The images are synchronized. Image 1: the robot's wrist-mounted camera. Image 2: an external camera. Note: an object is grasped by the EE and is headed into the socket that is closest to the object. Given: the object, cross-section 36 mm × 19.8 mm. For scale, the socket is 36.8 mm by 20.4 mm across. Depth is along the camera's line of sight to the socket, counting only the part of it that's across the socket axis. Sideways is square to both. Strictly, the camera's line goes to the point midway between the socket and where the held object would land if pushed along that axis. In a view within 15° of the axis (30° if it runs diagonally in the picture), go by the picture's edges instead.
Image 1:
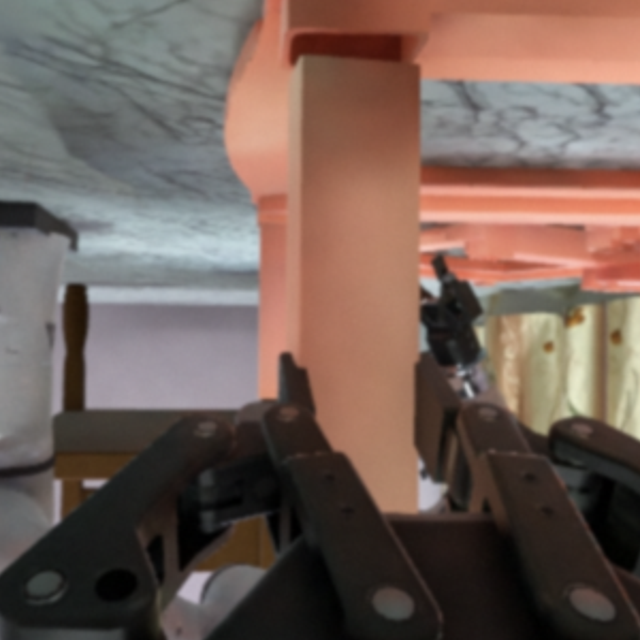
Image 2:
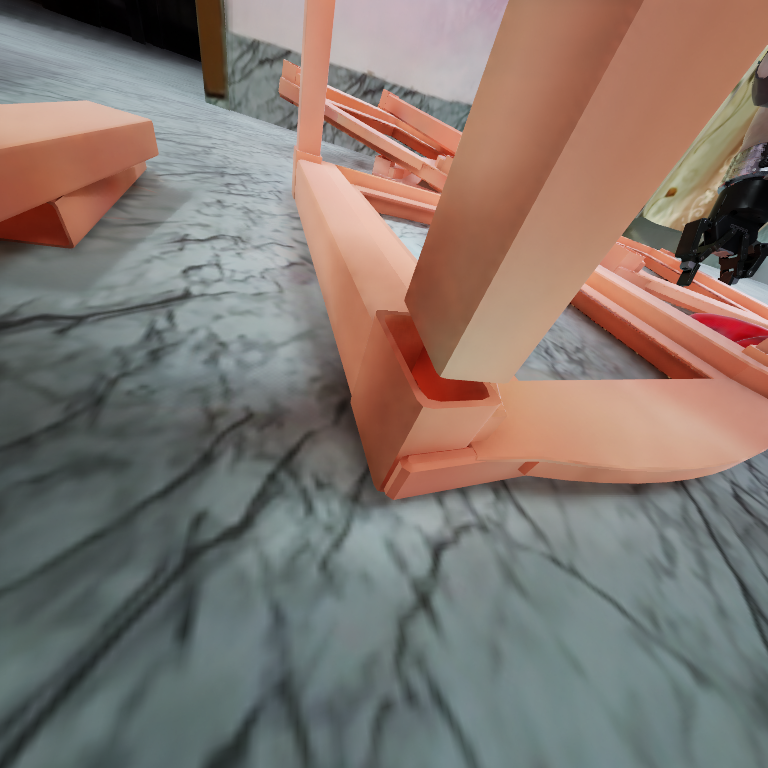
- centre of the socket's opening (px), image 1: [351, 51]
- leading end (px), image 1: [352, 74]
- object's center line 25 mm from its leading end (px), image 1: [351, 157]
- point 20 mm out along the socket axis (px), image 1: [350, 119]
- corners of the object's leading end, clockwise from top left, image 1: [300, 54], [422, 64], [396, 92], [287, 84]
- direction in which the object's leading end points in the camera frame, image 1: [0.01, -1.00, 0.02]
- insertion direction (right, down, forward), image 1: [0.01, -1.00, 0.02]
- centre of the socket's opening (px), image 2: [432, 352]
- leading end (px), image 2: [450, 335]
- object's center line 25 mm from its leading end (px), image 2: [498, 242]
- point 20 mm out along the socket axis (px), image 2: [464, 285]
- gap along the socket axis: 5 mm
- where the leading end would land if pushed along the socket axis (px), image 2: [443, 350]
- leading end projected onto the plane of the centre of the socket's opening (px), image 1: [352, 58]
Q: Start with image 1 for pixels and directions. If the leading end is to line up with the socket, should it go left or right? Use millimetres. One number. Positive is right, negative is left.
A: 0
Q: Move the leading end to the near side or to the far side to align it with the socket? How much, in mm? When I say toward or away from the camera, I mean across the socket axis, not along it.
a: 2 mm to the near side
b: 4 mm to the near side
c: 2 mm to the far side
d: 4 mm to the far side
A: b
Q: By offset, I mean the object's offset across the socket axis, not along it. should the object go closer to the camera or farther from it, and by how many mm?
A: closer to the camera, 4 mm
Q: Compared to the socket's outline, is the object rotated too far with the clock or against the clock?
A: with
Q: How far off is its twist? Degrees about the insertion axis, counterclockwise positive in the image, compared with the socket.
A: -7
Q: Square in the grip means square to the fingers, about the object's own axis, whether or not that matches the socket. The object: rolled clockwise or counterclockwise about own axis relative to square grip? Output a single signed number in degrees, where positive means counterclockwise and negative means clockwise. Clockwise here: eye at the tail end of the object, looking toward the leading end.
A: -7
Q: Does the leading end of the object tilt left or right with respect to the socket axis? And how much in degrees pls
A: 0 deg
